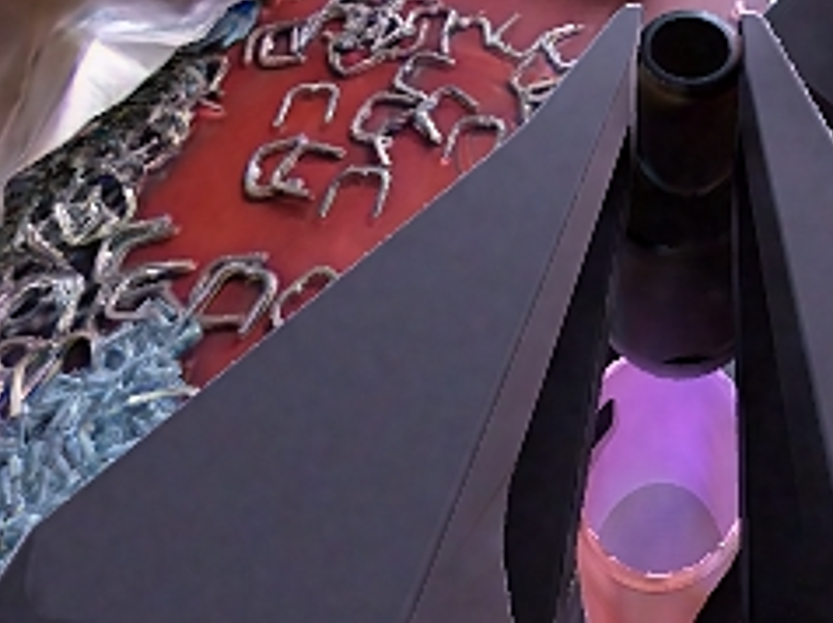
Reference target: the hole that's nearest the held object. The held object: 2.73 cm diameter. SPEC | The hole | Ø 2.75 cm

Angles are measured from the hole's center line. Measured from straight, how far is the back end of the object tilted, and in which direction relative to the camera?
3°, away from the camera
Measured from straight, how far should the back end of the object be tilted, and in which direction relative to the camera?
3°, toward the camera
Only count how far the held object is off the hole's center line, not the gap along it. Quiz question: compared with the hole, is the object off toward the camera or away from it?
Away from it
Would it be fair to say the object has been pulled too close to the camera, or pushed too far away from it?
pushed
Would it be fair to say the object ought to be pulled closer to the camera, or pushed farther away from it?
pulled
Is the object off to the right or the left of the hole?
It's off to the right.
